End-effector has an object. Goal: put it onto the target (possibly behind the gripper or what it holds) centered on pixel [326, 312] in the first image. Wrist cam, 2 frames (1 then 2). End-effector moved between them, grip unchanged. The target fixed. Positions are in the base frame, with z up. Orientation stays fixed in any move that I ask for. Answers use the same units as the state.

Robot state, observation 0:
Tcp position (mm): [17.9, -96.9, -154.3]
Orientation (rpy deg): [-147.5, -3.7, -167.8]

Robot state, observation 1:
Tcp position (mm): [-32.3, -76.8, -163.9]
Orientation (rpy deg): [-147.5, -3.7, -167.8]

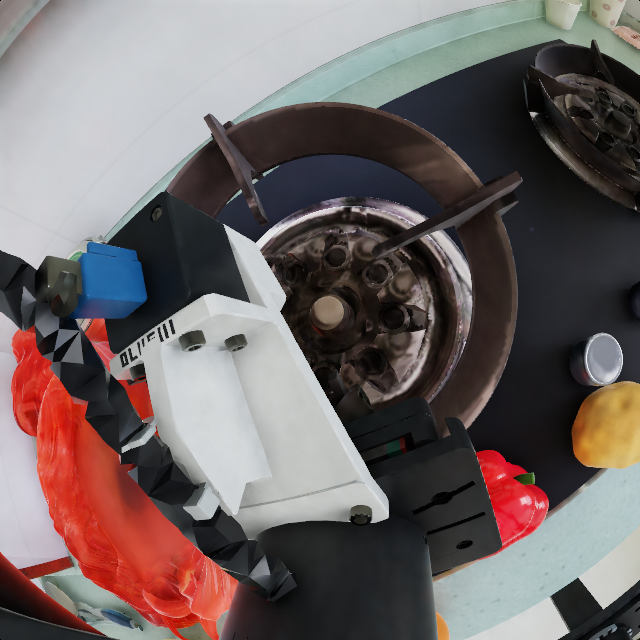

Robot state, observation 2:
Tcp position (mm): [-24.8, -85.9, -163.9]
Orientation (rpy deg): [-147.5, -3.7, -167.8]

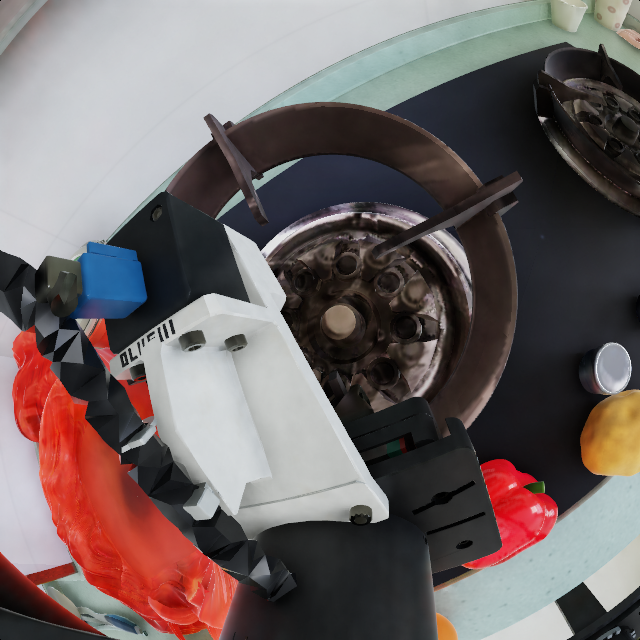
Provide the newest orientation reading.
[-147.5, -3.7, -167.8]
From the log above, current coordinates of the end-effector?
[-24.8, -85.9, -163.9]
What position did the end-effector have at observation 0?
[17.9, -96.9, -154.3]
